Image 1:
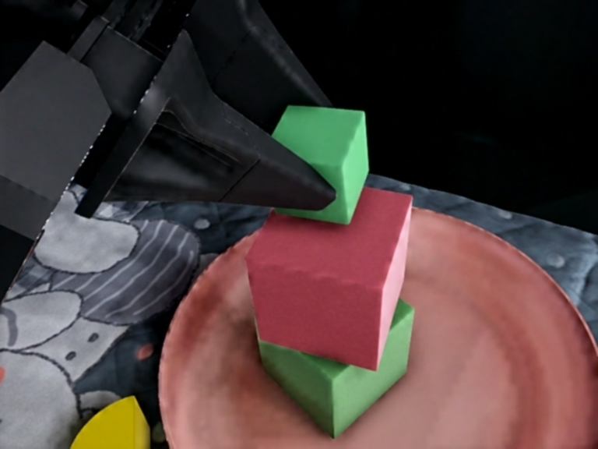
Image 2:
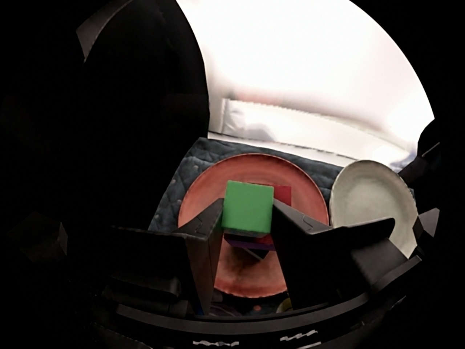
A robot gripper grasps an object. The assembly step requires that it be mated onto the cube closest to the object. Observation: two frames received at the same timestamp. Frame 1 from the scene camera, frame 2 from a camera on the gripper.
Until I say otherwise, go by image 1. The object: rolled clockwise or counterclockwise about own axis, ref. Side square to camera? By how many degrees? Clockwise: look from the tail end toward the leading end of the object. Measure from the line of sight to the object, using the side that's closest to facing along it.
24° clockwise
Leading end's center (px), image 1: (322, 191)
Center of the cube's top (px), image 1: (332, 224)
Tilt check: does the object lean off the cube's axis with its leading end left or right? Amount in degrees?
5° right
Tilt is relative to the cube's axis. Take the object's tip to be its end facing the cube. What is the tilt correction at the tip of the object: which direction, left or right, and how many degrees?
Left, 5°
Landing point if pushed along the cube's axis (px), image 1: (323, 201)
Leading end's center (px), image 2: (244, 216)
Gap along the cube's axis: 5 mm
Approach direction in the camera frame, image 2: [0.10, 0.52, 0.85]
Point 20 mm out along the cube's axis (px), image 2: (261, 201)
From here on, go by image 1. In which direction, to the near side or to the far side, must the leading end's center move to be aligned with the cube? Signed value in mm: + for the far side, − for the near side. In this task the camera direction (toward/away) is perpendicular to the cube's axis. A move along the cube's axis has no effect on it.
-13
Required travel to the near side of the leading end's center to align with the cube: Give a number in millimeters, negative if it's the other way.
13
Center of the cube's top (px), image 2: (260, 211)
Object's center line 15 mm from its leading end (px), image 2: (246, 211)
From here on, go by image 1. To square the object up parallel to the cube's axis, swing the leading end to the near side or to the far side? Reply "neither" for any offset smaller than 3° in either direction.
Near side
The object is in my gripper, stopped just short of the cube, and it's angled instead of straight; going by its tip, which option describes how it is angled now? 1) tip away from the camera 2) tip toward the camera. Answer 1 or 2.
1
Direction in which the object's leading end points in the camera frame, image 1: [0.15, 0.65, 0.74]
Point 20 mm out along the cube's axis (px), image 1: (331, 181)
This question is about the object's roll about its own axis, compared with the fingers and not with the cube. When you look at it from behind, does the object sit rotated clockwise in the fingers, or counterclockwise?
clockwise
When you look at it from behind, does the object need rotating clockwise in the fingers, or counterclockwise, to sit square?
counterclockwise
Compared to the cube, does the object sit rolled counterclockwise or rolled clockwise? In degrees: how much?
0°
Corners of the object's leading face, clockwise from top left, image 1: (299, 161), (369, 170), (349, 225), (274, 213)
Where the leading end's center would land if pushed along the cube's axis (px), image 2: (244, 218)
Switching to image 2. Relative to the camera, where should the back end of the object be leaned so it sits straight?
Away from the camera
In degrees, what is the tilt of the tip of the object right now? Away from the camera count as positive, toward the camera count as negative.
+4°
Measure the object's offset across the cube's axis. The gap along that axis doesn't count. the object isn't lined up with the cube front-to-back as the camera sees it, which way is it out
forward, toward the camera
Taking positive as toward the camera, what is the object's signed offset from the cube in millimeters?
+6 mm
